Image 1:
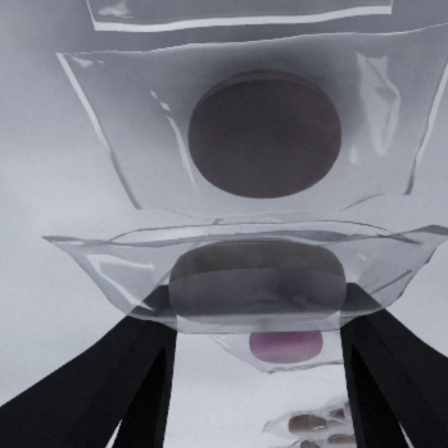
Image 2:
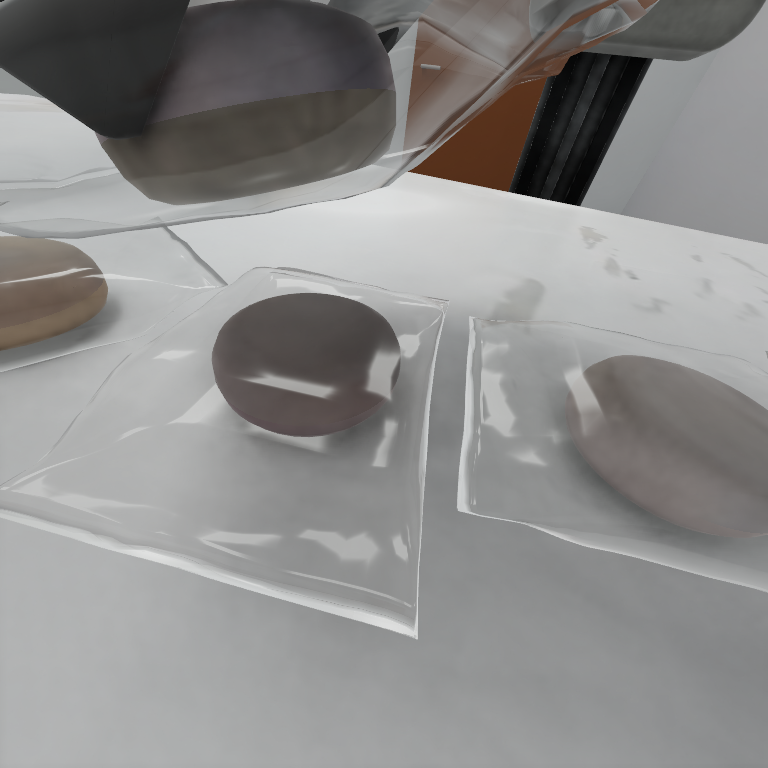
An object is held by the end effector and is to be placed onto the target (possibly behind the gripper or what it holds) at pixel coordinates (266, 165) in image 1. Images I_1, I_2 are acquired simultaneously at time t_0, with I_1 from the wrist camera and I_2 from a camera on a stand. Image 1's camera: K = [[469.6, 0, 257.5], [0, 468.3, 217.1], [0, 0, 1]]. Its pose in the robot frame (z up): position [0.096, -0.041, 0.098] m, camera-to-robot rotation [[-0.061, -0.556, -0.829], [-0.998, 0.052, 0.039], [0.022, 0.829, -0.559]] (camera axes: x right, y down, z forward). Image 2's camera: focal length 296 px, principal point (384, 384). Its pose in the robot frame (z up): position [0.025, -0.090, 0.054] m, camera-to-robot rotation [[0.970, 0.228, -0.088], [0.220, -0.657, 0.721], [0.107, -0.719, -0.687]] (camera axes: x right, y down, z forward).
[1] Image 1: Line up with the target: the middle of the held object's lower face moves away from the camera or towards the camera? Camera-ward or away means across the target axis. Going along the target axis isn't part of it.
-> towards
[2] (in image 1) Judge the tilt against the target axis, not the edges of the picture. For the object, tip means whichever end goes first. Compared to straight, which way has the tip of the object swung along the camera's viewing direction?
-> Toward the camera
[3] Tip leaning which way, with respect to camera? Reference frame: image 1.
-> Toward the camera.
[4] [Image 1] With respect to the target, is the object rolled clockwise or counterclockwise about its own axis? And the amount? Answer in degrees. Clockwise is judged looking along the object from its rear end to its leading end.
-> 2 deg clockwise
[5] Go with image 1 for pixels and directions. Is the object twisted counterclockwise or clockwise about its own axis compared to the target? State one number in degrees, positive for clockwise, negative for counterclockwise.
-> 2
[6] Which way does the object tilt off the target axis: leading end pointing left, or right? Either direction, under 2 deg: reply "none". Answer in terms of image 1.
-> none
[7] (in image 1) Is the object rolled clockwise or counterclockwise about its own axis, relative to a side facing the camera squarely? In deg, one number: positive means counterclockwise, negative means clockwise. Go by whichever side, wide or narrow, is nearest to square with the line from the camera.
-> 2
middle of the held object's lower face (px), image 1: (256, 249)
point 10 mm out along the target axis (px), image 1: (267, 196)
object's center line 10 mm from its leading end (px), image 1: (257, 290)
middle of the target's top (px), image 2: (310, 322)
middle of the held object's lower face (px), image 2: (279, 194)
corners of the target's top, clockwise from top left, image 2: (106, 364), (259, 260), (435, 296), (406, 438)
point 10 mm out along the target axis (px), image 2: (307, 276)
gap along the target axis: 22.0 mm
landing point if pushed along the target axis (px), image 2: (293, 309)
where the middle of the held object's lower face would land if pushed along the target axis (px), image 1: (254, 179)
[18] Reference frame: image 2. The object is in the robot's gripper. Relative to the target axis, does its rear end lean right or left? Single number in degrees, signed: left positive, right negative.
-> 13
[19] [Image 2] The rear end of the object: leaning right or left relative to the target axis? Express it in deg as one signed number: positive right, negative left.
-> -13
